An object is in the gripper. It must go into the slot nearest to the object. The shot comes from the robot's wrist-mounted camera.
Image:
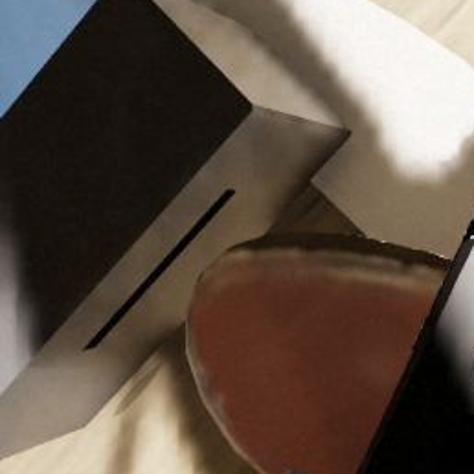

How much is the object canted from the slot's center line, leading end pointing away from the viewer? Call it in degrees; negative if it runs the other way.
8
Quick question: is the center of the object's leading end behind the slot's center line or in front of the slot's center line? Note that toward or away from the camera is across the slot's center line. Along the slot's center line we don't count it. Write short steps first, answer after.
Leading end at [196, 288], slot at [158, 271]
Gap along the axis ≈ 15.1 mm
Pushed straight in, it lands at [139, 227]
Its miss has a component of 45.6 px toward the viewer
Scale that way ≈ 1.74 px/mm
Offset = 45.6 / 1.74 = 26.2 mm
Answer: in front
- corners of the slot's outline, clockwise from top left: [227, 189], [237, 189], [94, 347], [81, 351]
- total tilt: 17°
